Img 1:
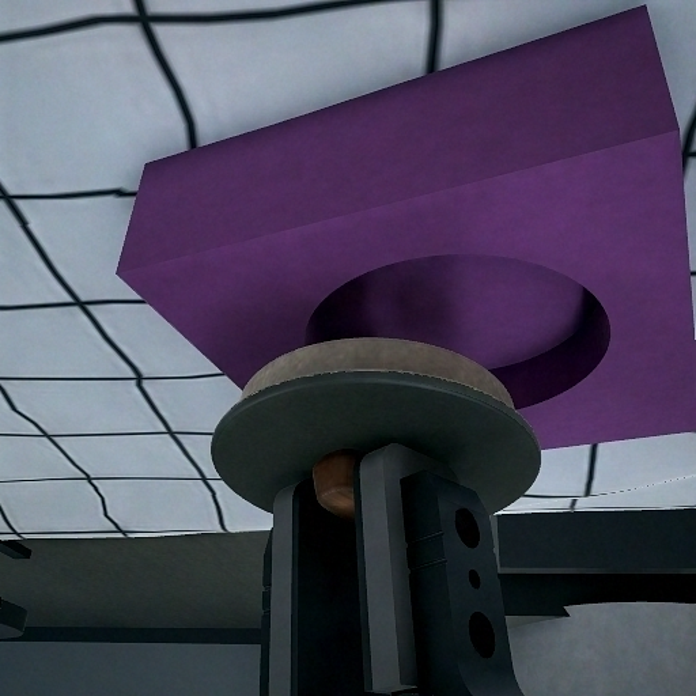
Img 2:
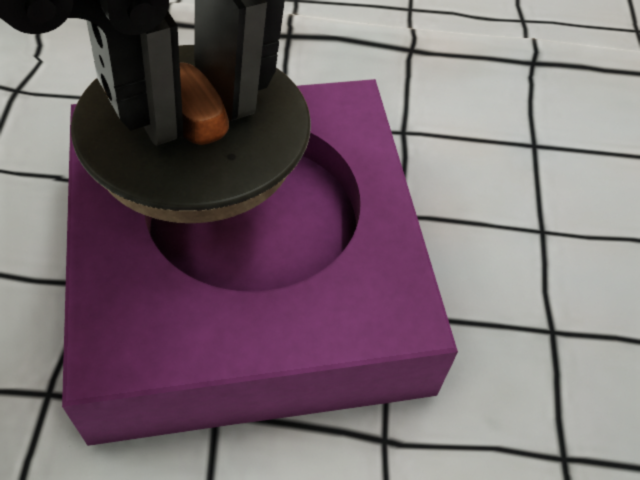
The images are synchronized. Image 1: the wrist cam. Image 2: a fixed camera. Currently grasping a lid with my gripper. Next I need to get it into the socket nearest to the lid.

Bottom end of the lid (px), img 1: (375, 416)
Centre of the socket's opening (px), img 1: (453, 349)
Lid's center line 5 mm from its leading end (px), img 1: (375, 439)
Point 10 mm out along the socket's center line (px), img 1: (455, 392)
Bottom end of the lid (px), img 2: (195, 149)
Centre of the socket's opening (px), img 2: (253, 198)
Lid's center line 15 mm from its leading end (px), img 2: (192, 107)
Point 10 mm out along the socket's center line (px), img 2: (252, 176)
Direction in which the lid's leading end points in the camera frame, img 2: [-0.07, 0.62, 0.78]
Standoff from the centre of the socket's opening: 16.1 mm
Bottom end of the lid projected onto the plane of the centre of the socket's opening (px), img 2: (201, 186)
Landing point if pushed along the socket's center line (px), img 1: (377, 346)
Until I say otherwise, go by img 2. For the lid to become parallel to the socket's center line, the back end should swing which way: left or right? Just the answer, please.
Left
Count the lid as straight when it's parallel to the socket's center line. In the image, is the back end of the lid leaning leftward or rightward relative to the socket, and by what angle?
Rightward, 1.7°
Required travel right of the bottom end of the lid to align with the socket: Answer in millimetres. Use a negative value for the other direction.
+14.5
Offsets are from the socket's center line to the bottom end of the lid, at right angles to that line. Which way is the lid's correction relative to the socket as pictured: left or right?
Right
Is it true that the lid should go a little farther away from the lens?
No
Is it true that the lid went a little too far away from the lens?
Yes
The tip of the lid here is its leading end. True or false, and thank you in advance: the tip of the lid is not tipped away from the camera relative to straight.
True
